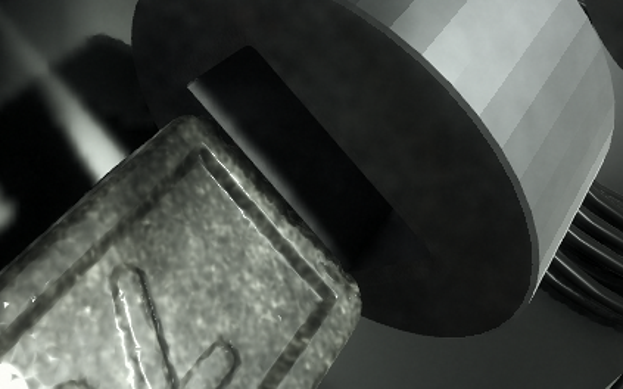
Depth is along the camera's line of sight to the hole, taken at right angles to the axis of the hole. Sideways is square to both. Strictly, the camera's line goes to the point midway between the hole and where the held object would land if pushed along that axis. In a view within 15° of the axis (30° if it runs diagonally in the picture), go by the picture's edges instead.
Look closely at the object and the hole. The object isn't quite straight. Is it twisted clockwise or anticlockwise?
anticlockwise
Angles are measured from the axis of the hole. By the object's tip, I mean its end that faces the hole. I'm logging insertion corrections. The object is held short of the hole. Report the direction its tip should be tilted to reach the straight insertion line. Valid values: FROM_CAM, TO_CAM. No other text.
TO_CAM
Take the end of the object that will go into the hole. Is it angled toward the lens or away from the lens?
Away from the lens
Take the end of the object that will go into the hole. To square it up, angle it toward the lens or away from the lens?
Toward the lens
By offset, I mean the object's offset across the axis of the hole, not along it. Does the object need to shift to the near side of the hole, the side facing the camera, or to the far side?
near
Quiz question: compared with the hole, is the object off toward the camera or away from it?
Away from it
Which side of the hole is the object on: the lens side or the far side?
the far side
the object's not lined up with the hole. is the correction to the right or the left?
to the right
